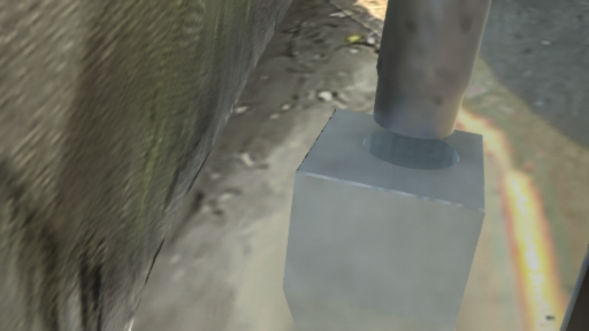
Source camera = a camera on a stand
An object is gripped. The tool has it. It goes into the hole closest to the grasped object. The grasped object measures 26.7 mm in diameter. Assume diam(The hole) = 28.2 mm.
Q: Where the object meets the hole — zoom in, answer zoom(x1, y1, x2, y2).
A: zoom(280, 0, 510, 230)
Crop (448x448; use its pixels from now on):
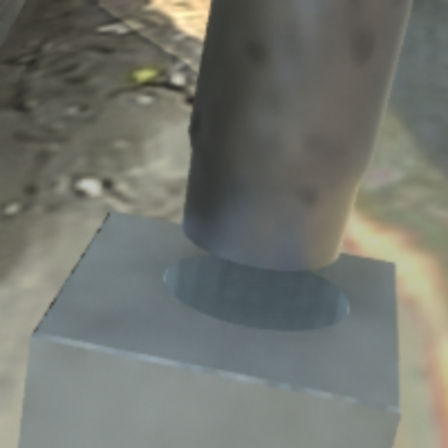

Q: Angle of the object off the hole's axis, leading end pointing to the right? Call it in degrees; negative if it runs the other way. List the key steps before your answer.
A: Leading end at (260, 237)
30 mm back along its center line: (301, 41)
If it were straight, that would be at (298, 40)
The difference has a component of 3.3 px to the right
At about 7.21 px/mm, that's 3.3 / 7.21 = 0.5 mm
Its tail end leans asin(0.5 / 30) = 1° that way, so its leading end points to the left
Answer: -1
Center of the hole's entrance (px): (256, 289)
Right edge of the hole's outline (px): (350, 307)
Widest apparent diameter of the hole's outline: 189 px
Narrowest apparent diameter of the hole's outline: 71 px
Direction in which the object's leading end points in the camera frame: [-0.11, 0.89, 0.45]
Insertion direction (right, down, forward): [-0.10, 0.90, 0.43]
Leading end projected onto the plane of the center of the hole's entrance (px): (251, 284)
